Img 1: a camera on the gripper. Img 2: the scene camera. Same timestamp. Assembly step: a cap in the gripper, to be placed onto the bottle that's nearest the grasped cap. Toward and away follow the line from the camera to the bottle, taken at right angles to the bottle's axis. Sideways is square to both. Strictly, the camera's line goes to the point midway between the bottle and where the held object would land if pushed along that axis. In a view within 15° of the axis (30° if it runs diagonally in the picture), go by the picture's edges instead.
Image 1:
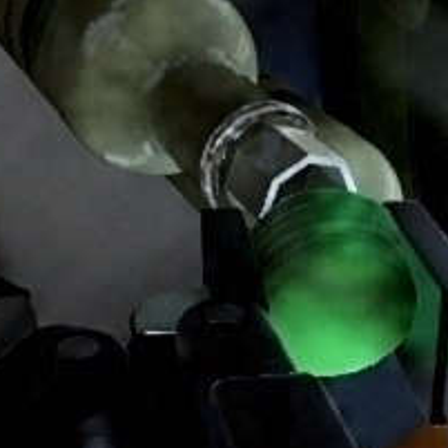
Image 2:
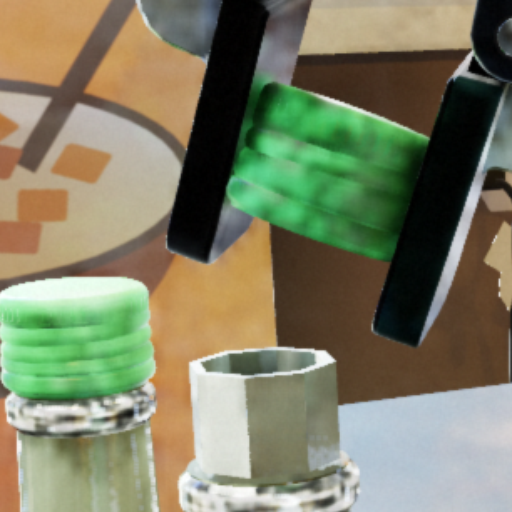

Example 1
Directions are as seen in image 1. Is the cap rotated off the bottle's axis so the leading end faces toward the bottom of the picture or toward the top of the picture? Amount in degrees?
up, 21°

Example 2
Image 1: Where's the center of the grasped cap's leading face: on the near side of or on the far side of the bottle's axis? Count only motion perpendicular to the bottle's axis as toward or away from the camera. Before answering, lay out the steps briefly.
Image 1: leading end at (318, 247), bottle at (309, 206)
Image 2: leading end at (313, 233), bottle at (261, 361)
Let g be the gap along the axis, d the offset away from image 1's camera, and s the offset downward in image 1
s ≈ 4.1 mm
In image 1 it looks 5.4 mm out along the axis: 0.67 g + 0.74 d - 0.01 s = 5.4
In image 2 it looks 16.8 mm out along the axis: 0.98 g + 0.18 d + 0.09 s = 16.8
Solving: g = 18.5 mm, d = -9.4 mm
Answer: near side

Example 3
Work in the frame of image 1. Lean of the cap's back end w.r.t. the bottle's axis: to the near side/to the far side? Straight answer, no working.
near side
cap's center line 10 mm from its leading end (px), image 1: (329, 289)
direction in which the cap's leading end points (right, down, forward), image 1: [-0.01, -0.63, 0.77]
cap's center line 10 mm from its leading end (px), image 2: (338, 162)
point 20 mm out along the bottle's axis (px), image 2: (253, 219)
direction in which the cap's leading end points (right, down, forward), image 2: [-0.34, 0.93, 0.10]
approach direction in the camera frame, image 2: [0.03, 0.98, 0.22]
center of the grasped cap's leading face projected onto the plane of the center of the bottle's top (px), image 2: (320, 368)
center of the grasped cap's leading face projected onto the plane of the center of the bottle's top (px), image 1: (264, 196)

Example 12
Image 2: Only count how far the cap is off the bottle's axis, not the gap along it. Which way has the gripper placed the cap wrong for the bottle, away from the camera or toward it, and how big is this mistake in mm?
Toward the camera, 6.5 mm.

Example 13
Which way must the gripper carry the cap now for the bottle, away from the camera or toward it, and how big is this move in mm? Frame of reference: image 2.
Away from the camera, 6.5 mm.
